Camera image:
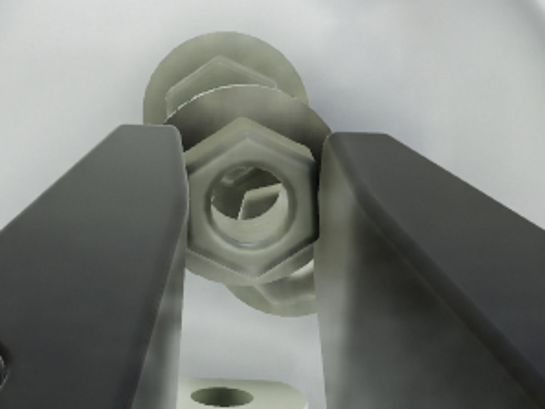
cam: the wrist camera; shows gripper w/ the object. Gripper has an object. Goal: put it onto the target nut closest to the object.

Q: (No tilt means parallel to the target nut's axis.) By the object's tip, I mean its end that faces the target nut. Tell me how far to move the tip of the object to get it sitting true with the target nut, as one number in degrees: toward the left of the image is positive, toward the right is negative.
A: -6°
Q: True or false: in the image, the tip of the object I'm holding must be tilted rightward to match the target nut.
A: True
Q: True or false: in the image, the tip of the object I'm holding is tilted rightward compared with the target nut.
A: False
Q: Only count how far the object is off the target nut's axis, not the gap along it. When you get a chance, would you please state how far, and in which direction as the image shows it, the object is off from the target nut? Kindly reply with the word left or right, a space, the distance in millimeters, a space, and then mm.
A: right 2.0 mm
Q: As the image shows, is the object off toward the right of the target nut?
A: Yes
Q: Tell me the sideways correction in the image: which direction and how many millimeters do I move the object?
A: Left, 2.0 mm
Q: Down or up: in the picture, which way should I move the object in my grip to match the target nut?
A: up
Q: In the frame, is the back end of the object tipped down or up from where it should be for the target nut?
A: down
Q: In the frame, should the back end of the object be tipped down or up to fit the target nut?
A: up
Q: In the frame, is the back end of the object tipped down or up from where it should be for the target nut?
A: down
